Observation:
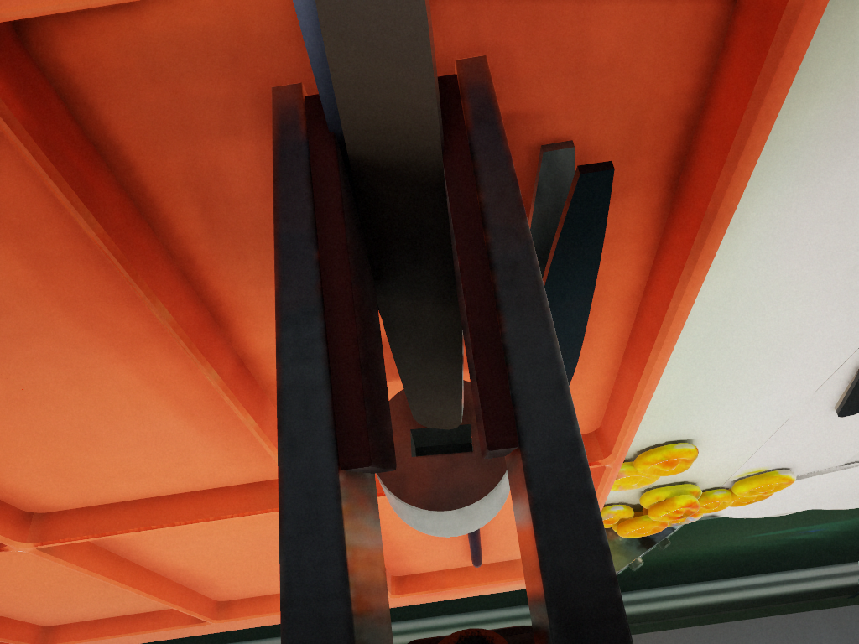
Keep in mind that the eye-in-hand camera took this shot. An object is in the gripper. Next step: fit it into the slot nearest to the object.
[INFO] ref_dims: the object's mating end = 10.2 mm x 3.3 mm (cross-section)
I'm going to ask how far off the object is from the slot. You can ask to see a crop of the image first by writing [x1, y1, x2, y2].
[350, 330, 520, 500]
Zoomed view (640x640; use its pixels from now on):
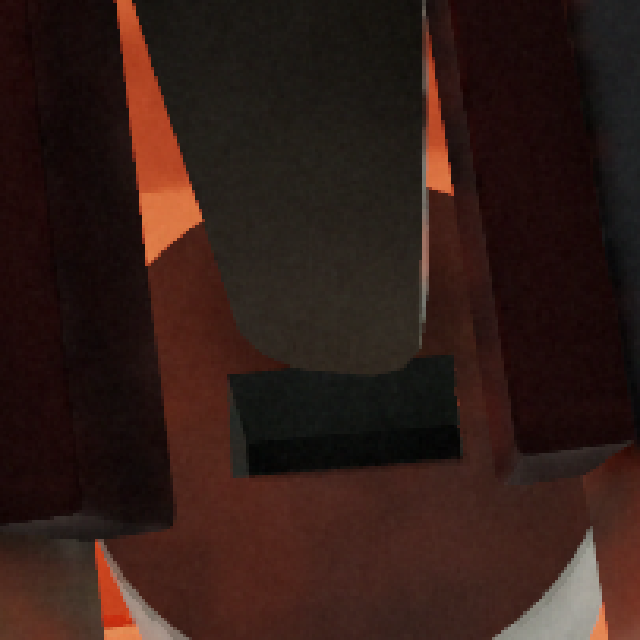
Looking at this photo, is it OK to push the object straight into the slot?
No. Turn the object 11° counterclockwise, as seen from its tail end. Then push it straight in.
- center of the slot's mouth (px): [343, 415]
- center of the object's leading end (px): [339, 344]
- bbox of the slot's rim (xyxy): [227, 353, 463, 478]
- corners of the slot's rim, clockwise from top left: [227, 373], [453, 353], [463, 457], [231, 478]
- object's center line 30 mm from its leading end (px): [283, 57]
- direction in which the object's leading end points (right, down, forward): [0.09, 0.55, 0.83]
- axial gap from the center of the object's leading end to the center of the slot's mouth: 10 mm
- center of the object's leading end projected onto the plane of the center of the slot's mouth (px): [351, 414]
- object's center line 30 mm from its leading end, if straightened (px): [288, 61]
